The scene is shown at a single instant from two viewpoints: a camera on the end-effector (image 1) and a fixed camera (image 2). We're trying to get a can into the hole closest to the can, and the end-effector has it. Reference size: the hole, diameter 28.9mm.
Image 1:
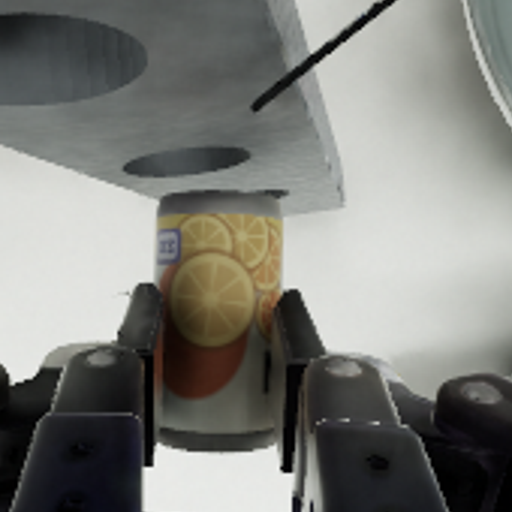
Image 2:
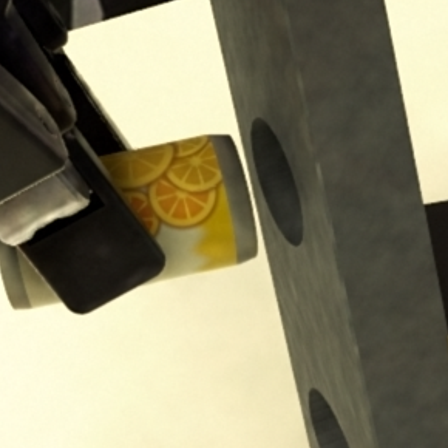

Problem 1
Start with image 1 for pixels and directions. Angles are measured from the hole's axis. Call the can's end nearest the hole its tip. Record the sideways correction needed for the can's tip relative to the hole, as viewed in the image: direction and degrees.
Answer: Left, 8°

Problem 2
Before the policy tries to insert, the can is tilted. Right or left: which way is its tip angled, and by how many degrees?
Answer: Right, 8 degrees

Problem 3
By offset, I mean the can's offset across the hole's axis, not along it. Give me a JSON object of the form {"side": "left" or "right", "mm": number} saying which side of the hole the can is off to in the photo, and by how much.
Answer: {"side": "right", "mm": 6}

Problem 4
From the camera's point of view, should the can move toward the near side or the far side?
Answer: Toward the far side.

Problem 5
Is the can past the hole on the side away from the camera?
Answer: No
